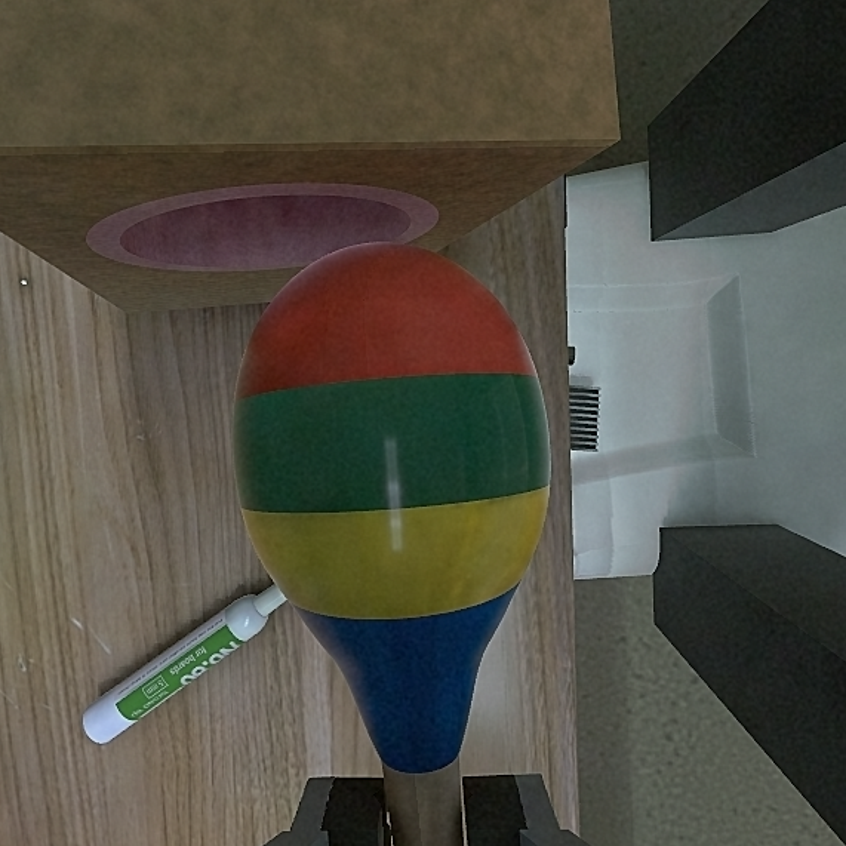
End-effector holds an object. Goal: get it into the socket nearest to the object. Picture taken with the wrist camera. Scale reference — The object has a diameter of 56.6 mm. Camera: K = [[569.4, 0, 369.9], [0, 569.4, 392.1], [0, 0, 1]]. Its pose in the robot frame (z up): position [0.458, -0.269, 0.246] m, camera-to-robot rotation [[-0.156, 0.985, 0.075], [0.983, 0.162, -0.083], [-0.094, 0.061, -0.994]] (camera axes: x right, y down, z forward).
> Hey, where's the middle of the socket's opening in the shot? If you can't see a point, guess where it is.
[271, 238]

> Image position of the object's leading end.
[370, 248]

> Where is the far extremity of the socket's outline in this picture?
[283, 264]

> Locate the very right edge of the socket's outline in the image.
[409, 226]

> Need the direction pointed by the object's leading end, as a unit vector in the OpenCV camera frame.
[-0.10, -0.99, 0.06]

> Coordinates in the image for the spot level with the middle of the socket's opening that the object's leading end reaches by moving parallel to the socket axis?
[365, 206]

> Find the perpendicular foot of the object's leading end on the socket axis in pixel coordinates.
[275, 274]

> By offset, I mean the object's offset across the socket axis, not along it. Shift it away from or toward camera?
Away

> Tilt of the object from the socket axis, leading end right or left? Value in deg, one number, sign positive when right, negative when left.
1

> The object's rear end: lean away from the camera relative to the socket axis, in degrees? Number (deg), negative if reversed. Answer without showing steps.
-6

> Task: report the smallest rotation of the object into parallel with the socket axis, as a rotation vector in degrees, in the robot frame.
[-2, 6, 0]

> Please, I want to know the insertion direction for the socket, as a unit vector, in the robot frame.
[-0.96, -0.26, 0.00]

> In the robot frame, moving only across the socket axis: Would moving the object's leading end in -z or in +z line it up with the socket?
-z

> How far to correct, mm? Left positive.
20 mm

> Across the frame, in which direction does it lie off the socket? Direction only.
right
